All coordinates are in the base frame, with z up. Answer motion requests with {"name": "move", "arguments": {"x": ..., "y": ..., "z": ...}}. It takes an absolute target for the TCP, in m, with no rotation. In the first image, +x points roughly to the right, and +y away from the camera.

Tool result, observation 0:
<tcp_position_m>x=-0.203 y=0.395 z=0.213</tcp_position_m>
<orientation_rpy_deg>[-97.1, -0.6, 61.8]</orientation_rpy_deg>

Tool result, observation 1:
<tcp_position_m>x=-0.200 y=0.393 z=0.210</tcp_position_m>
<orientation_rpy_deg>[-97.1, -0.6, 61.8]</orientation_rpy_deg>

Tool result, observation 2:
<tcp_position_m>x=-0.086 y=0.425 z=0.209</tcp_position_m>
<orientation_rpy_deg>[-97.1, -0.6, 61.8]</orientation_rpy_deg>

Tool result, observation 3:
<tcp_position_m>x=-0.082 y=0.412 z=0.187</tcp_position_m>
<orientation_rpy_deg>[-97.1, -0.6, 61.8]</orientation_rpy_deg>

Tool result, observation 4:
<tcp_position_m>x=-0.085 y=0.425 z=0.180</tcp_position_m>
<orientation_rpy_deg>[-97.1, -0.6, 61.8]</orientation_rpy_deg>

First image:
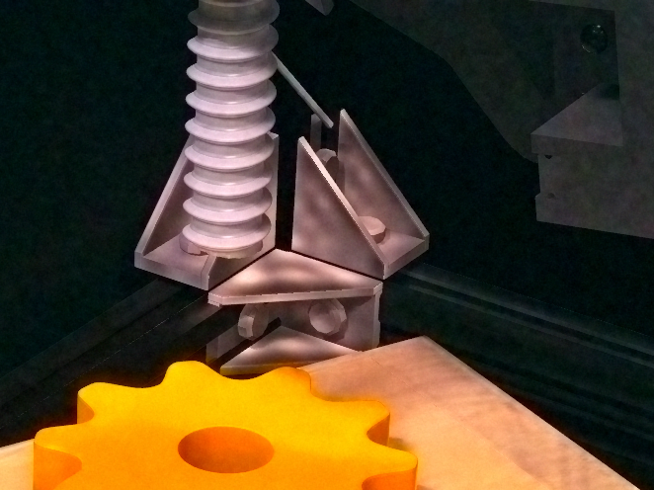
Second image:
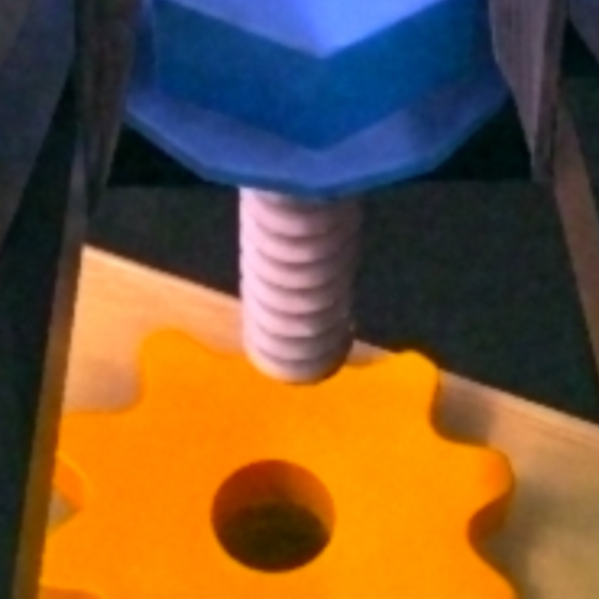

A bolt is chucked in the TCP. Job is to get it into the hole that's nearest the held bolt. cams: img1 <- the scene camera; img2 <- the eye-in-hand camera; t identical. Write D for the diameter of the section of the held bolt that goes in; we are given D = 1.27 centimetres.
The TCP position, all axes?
x=-0.085 y=0.425 z=0.180
